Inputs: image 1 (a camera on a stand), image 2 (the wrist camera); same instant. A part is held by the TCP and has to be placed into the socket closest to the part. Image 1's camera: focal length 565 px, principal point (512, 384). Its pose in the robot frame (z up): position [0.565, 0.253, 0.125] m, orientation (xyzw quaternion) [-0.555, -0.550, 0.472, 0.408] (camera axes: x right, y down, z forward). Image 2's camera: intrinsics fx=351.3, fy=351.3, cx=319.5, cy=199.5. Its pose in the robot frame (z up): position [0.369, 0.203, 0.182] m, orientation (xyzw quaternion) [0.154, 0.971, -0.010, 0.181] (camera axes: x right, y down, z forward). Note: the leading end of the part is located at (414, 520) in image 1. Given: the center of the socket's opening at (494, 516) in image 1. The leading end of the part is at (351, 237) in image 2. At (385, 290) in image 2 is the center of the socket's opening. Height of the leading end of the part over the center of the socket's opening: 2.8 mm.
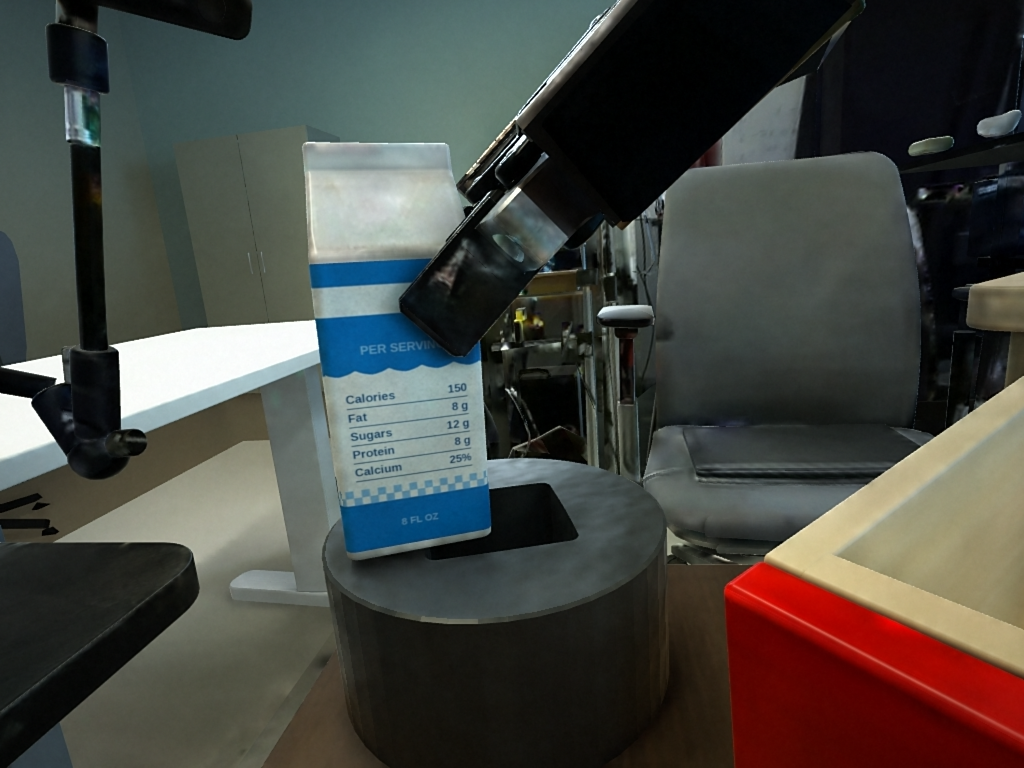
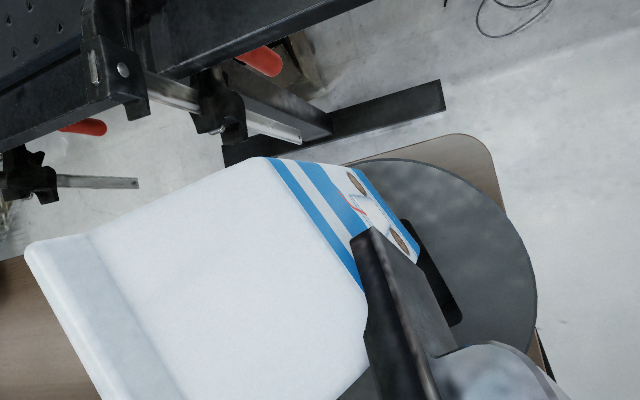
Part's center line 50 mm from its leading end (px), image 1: (398, 355)
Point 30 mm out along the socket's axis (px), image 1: (486, 423)
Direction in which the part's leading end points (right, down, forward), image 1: [0.05, 0.97, 0.22]
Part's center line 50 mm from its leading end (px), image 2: (301, 267)
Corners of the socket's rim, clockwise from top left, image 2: (314, 263), (406, 214), (467, 321), (365, 362)
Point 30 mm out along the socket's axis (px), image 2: (367, 317)
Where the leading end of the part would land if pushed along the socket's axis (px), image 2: (353, 236)
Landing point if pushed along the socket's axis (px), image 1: (415, 528)

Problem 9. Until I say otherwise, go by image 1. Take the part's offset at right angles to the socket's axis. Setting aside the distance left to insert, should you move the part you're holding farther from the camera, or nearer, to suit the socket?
Farther

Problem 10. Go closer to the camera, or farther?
Farther.

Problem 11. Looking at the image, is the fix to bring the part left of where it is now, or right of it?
The fix is to bring it right.

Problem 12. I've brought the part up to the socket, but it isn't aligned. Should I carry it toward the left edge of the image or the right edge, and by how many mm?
The right edge, 24.2 mm

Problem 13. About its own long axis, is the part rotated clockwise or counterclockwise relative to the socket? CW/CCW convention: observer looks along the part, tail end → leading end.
Counterclockwise

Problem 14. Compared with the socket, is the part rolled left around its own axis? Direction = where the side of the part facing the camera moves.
No

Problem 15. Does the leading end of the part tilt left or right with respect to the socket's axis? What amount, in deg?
Left, 1.3°

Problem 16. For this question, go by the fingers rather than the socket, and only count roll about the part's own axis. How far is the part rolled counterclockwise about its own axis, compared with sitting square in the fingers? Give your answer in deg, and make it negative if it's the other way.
3.7
